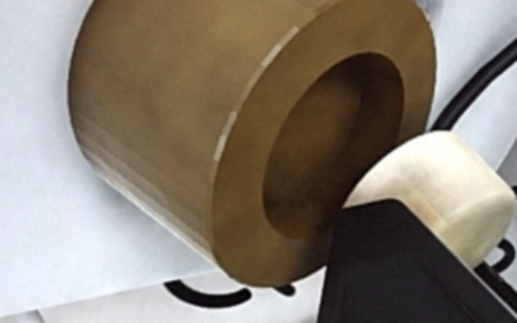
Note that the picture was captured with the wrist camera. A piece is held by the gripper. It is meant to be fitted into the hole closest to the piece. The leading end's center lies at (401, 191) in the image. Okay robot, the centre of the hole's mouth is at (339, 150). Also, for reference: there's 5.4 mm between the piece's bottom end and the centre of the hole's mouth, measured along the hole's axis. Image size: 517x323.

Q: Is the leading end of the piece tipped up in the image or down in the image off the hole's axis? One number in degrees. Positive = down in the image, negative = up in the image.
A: -16

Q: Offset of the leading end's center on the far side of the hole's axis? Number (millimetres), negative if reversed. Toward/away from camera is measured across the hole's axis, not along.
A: 18.0

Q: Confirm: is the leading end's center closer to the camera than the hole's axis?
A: No
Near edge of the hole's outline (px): (285, 117)
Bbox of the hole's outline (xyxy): [262, 52, 403, 239]
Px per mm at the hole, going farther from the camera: 3.1
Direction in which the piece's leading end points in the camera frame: [-0.59, -0.69, 0.41]
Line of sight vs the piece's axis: 65 degrees
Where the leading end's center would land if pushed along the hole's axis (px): (379, 177)
